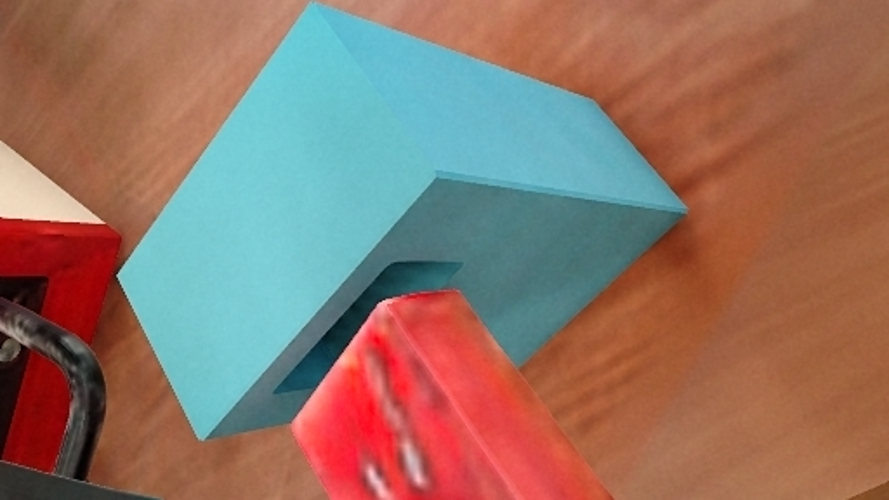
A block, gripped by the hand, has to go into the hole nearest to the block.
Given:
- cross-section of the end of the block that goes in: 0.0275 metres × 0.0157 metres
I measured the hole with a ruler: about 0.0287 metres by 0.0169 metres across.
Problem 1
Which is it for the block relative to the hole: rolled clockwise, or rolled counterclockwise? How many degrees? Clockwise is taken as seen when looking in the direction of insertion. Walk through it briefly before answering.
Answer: Across its leading end, its midline runs from x=326, y=414 to x=420, y=289
Matched to the hole, that would run from x=317, y=416 to x=429, y=288
So it's rolled about 7° counterclockwise
So: 7 degrees counterclockwise
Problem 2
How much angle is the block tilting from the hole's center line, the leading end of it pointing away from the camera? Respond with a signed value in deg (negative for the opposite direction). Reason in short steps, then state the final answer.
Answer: If it were straight, the block would be seen about 70° from end-on
It's seen about 67° from end-on
Its rear end leans 70 - 67 = 3° closer to the camera, so its leading end points farther from the camera
So: 3
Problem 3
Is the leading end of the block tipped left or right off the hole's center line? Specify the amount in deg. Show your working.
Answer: Leading end at x=370, y=355
20 mm back along its center line: x=449, y=476
If it were straight, that would be at x=447, y=479
The difference has a component of 3.5 px right
At about 7.83 px/mm, that's 3.5 / 7.83 = 0.4 mm
Its rear end leans asin(0.4 / 20) = 1° that way, so its leading end points left
So: 1 degree left
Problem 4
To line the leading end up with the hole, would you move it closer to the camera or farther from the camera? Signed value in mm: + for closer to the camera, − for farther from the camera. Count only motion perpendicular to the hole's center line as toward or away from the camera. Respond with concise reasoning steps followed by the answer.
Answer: Leading end at x=370, y=355, hole at x=368, y=327
Gap along the axis ≈ 3.8 mm
Pushed straight in, it lands at x=357, y=333
Its miss has a component of 1.0 px closer to the camera
Scale that way ≈ 2.65 px/mm
Offset = 1.0 / 2.65 = 0.4 mm
So: -0.4
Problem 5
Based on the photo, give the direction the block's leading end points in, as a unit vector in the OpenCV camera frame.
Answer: [-0.54, -0.72, 0.43]
